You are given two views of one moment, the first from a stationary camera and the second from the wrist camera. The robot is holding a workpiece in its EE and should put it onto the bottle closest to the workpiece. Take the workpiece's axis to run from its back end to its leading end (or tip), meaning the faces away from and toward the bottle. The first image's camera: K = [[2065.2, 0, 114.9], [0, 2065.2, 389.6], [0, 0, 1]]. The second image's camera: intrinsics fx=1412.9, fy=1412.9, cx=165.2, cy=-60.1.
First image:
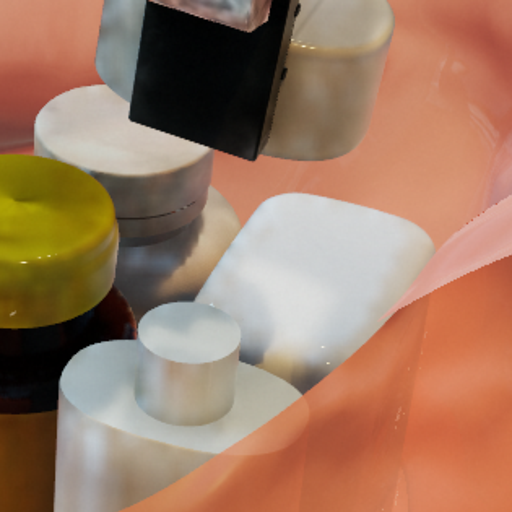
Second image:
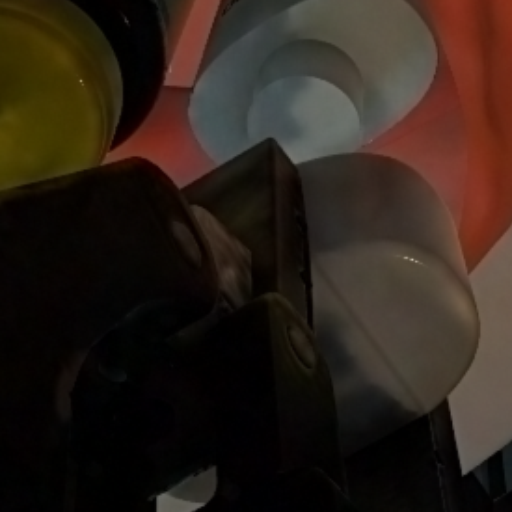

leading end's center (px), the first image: (231, 91)
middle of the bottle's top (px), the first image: (189, 331)
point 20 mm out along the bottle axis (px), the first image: (197, 236)
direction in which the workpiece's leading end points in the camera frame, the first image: [-0.13, 0.72, 0.69]
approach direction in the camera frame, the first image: [-0.04, 0.79, 0.62]
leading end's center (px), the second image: (284, 279)
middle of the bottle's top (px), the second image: (303, 127)
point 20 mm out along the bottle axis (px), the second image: (291, 190)
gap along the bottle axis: 47.8 mm
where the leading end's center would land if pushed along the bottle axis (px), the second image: (313, 109)
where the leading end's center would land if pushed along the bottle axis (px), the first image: (209, 330)

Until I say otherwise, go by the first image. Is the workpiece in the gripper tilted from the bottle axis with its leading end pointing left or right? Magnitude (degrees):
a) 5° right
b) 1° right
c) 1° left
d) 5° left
d

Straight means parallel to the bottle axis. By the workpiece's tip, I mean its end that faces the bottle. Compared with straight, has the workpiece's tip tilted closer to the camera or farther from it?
Farther from the camera.

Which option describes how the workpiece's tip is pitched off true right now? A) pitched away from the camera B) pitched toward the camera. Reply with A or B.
A

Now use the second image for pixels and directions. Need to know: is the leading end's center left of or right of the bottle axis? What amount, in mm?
right, 1.0 mm

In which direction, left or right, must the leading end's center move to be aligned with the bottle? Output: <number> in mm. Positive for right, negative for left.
-1.0
